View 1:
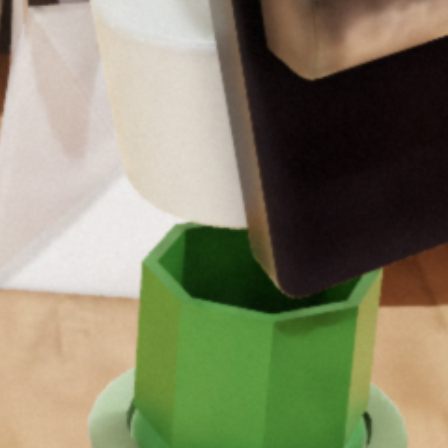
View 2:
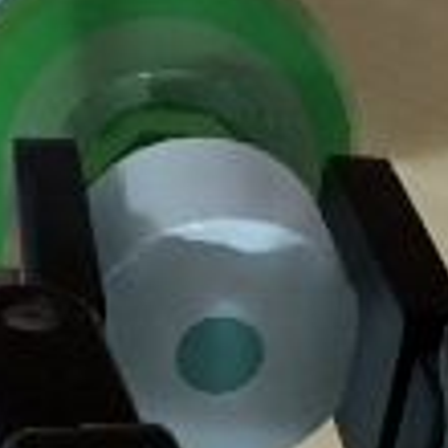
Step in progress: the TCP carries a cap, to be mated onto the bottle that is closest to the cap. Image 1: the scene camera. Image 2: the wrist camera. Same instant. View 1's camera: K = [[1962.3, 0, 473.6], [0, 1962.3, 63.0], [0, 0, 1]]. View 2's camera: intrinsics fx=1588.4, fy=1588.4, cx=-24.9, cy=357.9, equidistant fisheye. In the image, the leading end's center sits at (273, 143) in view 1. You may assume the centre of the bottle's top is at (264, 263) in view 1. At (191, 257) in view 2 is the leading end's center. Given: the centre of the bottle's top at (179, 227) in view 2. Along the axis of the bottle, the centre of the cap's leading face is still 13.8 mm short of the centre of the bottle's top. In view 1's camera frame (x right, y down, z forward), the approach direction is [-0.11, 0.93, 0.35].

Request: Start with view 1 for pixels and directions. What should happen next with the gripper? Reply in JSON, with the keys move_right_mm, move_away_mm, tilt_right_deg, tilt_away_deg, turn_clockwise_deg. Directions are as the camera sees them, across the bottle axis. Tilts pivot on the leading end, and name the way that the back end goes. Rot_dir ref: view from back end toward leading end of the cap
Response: {"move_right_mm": 0.1, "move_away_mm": 0.6, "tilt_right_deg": 11, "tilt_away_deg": 11, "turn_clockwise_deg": 0}
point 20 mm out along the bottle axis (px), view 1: (279, 83)
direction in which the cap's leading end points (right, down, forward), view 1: [0.07, 0.85, 0.52]
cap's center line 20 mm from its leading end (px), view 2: (218, 352)
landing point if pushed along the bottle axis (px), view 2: (182, 231)
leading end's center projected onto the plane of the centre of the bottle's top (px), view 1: (262, 266)
